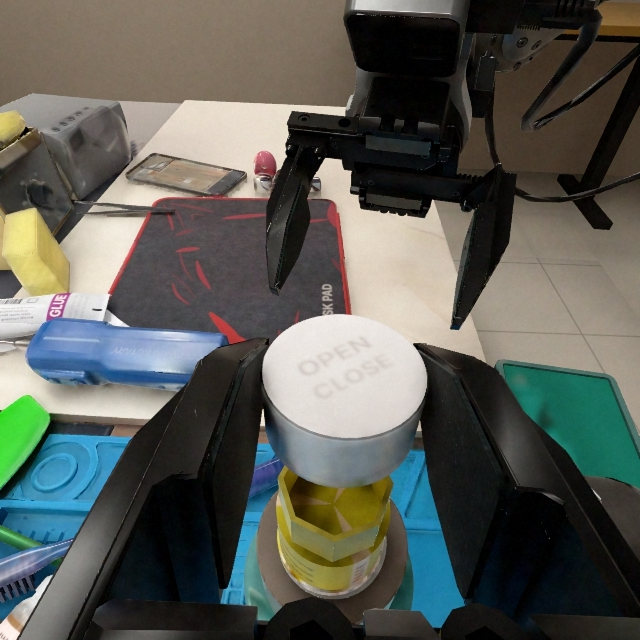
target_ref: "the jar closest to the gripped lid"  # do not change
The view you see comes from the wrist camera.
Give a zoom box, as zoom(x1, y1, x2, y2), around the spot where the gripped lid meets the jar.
zoom(150, 270, 490, 610)
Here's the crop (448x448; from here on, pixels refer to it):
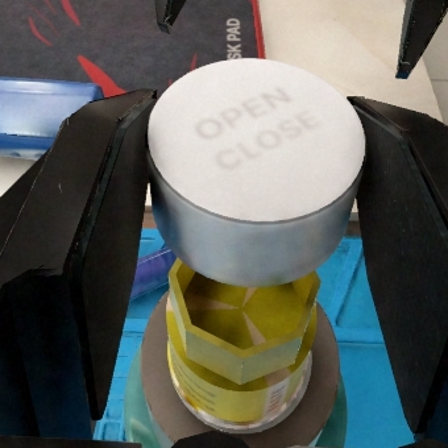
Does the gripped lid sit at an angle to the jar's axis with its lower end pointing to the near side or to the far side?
near side
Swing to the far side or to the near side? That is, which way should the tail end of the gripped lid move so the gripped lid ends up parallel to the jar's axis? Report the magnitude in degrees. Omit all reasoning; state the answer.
near side, 2.1°
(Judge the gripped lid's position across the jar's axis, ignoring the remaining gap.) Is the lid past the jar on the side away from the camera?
Yes
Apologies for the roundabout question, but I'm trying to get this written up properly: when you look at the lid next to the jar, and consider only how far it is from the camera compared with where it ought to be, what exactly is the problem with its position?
It's too far from the camera
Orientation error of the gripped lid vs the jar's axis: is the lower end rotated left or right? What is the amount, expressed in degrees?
0.0°
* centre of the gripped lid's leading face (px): (250, 193)
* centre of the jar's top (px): (244, 277)
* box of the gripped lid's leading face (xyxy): [151, 122, 349, 287]
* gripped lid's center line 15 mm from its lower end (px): (255, 136)
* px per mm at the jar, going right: 5.0
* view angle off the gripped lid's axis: 36.2°
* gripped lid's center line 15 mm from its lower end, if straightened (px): (255, 139)
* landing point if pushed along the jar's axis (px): (244, 260)
